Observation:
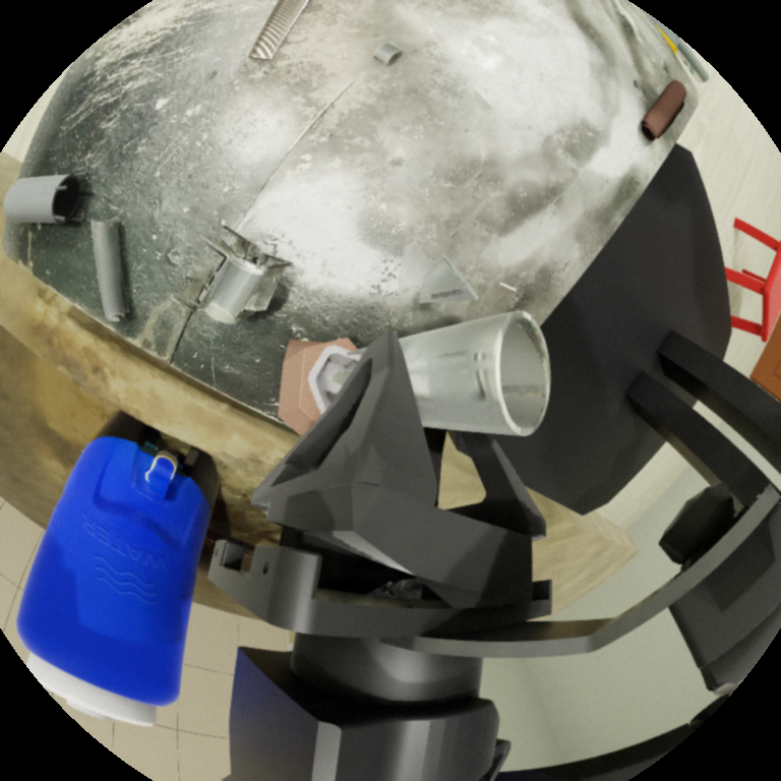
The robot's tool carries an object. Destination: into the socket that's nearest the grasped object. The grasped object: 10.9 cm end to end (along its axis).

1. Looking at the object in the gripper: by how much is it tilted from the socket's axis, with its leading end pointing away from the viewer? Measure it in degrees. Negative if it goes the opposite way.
+15
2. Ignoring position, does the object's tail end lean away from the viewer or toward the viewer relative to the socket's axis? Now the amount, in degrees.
15° toward
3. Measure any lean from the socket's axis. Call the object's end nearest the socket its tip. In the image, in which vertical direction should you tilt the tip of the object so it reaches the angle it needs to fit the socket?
Down
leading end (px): [354, 385]
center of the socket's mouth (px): [345, 388]
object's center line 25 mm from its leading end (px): [378, 383]
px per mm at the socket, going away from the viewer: 1.3
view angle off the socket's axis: 41°
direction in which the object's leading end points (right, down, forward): [-0.57, 0.02, 0.82]
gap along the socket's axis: 8 mm
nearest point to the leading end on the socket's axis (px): [354, 385]
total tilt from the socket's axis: 17°
